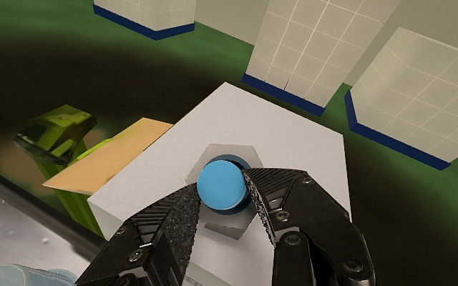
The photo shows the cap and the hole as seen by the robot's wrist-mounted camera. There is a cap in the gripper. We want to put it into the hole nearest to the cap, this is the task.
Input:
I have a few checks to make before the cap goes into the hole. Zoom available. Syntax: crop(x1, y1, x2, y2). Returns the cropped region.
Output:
crop(170, 120, 280, 230)
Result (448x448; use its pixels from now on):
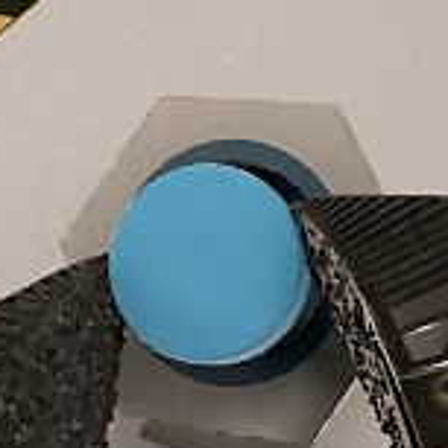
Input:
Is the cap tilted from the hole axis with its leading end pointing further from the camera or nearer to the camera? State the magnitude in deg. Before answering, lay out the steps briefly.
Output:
If it were straight, the cap would be seen about 17° from end-on
It's seen about 10° from end-on
Its back end leans 17 - 10 = 7° nearer to the camera, so its leading end points further from the camera
=> 7° further
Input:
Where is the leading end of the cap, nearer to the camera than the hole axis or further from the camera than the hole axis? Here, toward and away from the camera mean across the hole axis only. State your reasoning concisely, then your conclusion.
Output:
Leading end at (217, 267), hole at (228, 258)
Gap along the axis ≈ 9.9 mm
Pushed straight in, it lands at (232, 267)
Its miss has a component of 5.1 px nearer to the camera
Scale that way ≈ 4.97 px/mm
Offset = 5.1 / 4.97 = 1.0 mm
=> nearer
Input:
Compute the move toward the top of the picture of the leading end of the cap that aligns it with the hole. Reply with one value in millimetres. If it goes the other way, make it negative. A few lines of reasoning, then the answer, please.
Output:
Leading end at (217, 267), hole at (228, 258)
Gap along the axis ≈ 9.9 mm
Pushed straight in, it lands at (232, 267)
Its miss has a component of 8.4 px toward the bottom of the picture
Scale that way ≈ 5.26 px/mm
Offset = 8.4 / 5.26 = 1.6 mm
=> 1.6
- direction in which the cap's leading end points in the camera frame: [0.12, 0.29, 0.95]
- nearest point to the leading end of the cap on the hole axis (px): (212, 258)
